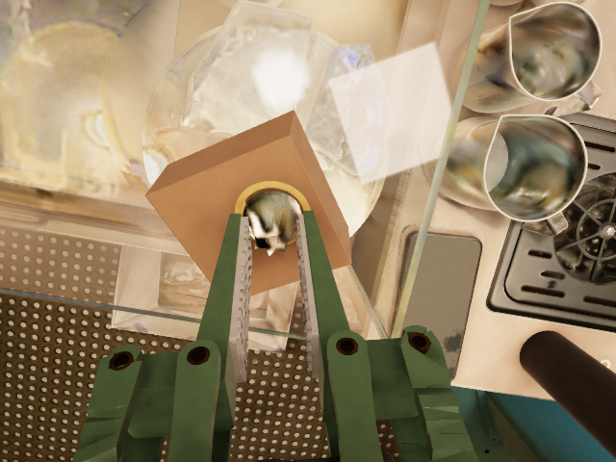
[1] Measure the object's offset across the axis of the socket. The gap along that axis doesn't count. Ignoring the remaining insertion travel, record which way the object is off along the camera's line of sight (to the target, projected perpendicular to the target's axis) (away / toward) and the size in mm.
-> Toward, 2 mm
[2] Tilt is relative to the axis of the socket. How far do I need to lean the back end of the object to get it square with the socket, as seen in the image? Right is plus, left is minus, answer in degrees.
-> -7°
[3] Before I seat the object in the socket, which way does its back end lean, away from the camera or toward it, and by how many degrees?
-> Away from the camera, by 3 degrees.
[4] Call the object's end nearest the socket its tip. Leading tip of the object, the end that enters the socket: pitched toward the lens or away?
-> Toward the lens
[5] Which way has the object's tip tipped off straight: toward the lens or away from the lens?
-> Toward the lens, by 3°.
